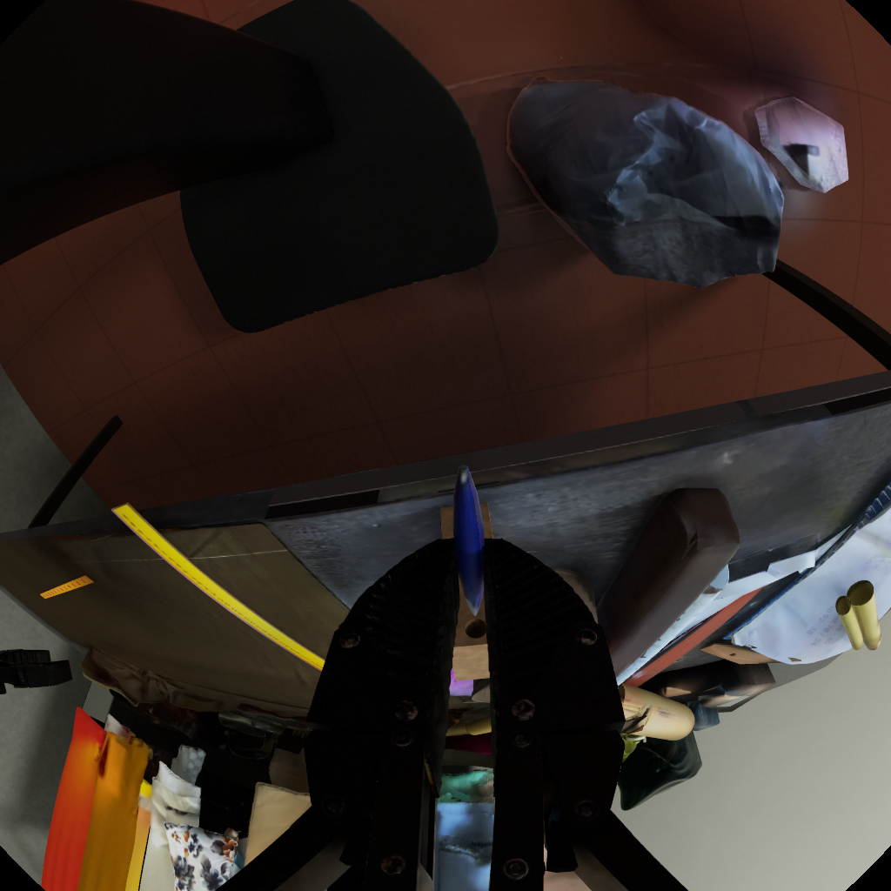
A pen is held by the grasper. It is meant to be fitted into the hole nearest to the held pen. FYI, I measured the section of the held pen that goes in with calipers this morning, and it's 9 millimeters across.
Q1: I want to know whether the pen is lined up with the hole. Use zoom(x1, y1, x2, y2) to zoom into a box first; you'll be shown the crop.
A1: zoom(430, 550, 540, 660)
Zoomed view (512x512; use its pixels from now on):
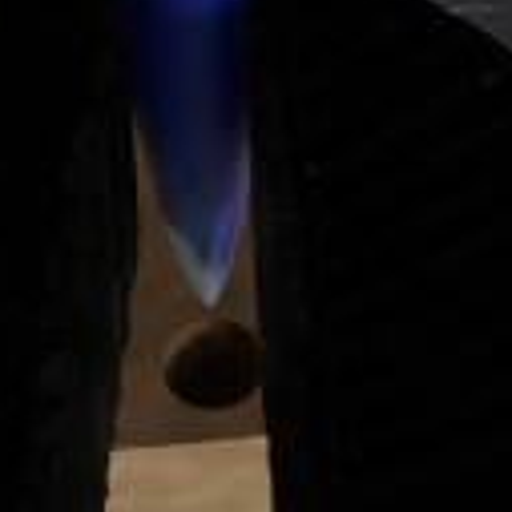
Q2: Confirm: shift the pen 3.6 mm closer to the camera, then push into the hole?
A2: Not yet. That move goes the wrong way. Move the pen 3.6 mm farther from the camera. Then push it straight in.
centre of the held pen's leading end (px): [209, 299]
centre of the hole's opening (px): [213, 363]
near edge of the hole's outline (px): [217, 409]
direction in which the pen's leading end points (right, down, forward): [0.09, 0.75, 0.66]
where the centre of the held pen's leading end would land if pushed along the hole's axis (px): [217, 395]
